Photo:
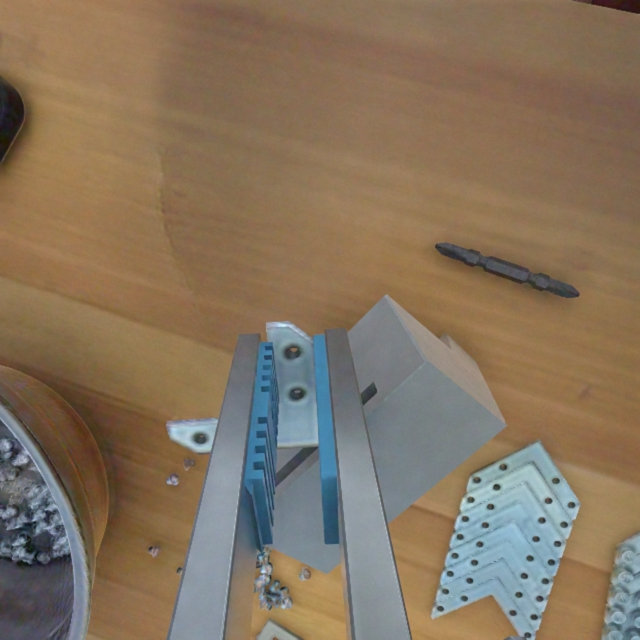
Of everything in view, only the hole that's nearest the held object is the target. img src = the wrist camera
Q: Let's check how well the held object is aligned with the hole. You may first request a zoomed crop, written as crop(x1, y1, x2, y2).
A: crop(160, 300, 460, 600)
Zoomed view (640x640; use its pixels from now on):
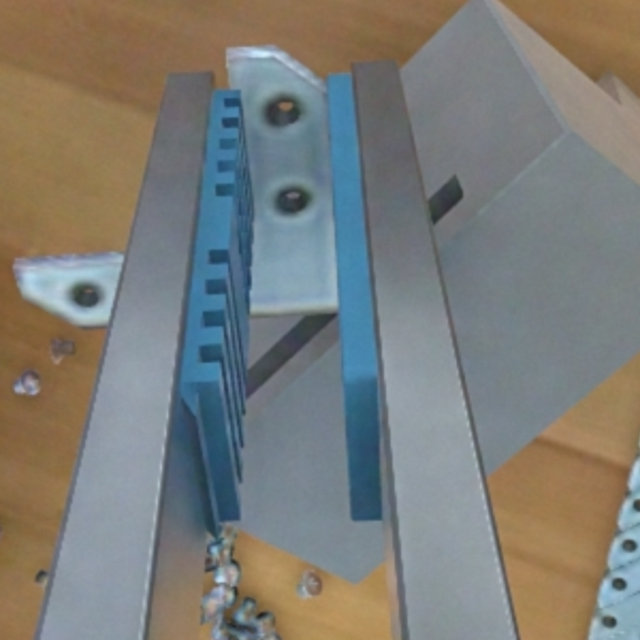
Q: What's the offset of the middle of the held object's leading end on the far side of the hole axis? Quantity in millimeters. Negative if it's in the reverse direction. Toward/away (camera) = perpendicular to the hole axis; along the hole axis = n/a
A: -5.0
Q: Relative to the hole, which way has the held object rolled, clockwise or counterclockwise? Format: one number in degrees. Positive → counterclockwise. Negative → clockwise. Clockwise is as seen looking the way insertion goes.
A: -7
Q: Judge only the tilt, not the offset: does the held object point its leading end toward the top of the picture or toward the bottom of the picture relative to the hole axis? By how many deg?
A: up, 1°
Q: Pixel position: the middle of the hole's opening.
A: [335, 302]
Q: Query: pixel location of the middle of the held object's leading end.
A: [348, 308]
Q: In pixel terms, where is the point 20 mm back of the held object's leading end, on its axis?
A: [241, 243]
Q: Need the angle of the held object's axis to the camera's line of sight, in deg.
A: 58°
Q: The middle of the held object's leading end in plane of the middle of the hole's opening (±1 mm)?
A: yes
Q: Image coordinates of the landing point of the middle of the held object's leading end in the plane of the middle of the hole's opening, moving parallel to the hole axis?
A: [351, 310]
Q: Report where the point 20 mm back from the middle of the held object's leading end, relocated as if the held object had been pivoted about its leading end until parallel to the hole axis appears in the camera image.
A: [242, 241]
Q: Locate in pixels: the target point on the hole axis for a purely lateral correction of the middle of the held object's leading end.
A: [332, 300]
